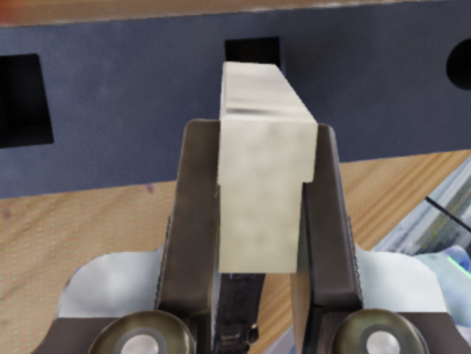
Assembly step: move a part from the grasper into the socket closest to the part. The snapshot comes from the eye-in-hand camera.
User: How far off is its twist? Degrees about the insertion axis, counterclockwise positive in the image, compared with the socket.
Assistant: -8
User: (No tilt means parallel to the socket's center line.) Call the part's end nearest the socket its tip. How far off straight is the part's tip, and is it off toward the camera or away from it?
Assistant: 10°, away from the camera
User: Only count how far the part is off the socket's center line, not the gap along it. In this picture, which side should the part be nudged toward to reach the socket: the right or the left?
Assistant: It should be nudged toward the right.
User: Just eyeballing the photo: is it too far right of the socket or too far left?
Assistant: It's too far left.
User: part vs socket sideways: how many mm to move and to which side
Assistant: 4 mm, right
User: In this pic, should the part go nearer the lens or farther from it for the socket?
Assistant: Nearer
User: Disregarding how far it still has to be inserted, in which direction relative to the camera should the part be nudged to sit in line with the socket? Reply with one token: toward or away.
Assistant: toward
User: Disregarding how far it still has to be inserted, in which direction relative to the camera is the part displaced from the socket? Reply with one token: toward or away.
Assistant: away
